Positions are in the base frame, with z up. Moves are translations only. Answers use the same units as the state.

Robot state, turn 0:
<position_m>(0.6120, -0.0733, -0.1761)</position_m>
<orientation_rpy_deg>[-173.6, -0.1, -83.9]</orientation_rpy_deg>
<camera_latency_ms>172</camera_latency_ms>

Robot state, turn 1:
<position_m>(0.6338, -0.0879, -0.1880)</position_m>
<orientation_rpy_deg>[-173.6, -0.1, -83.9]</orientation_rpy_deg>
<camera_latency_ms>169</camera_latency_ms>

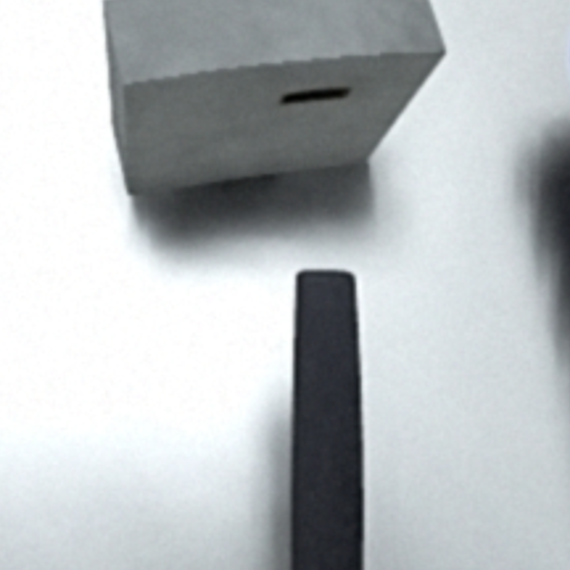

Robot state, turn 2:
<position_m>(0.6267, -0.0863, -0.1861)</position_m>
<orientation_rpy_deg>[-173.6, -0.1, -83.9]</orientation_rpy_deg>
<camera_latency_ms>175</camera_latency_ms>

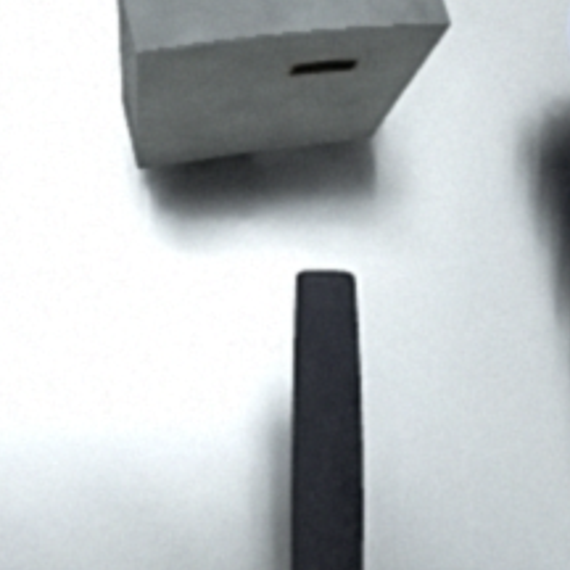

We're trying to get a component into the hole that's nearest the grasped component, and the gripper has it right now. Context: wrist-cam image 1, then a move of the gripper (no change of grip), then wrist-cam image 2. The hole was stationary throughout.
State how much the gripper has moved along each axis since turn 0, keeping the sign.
(0.0147, -0.0130, -0.0100)
